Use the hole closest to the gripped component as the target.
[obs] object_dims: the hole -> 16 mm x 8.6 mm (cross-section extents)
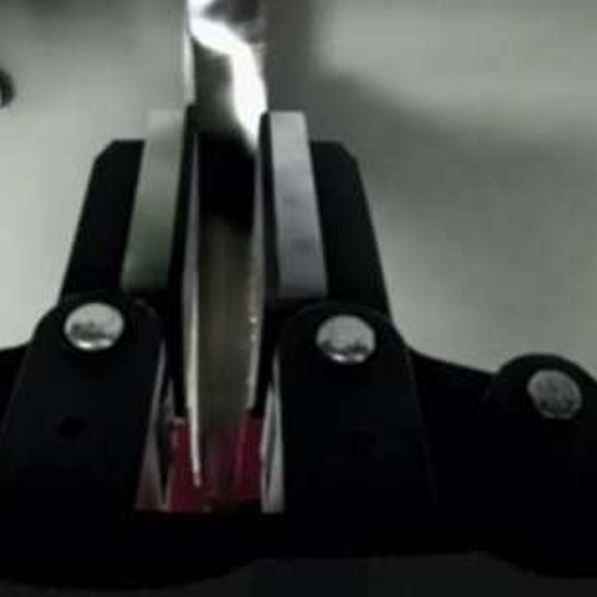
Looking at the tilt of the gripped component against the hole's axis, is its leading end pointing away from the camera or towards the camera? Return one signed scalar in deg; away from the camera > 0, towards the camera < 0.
-3
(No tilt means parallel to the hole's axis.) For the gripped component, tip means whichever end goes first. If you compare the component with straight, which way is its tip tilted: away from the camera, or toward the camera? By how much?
Toward the camera, 3 degrees
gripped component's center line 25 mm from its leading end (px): (218, 438)
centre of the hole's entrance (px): (236, 515)
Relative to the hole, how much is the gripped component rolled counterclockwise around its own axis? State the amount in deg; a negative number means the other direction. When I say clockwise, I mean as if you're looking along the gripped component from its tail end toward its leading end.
26
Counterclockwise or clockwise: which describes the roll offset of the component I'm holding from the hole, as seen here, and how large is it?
Counterclockwise, 26°.
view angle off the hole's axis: 22°
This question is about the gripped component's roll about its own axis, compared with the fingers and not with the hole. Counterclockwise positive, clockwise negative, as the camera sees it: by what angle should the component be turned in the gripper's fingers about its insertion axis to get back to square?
-30°
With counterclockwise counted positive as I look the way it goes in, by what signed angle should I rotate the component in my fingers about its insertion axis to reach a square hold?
-30°
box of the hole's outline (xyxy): [204, 497, 268, 532]
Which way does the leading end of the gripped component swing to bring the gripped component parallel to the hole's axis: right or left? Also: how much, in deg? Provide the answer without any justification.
9° right
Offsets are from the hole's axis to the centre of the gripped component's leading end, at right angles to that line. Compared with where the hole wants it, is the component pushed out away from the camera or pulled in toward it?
Pushed out
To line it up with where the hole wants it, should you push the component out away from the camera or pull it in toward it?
Pull in
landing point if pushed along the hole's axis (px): (220, 506)
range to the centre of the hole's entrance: 18.1 cm
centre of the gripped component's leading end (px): (216, 492)
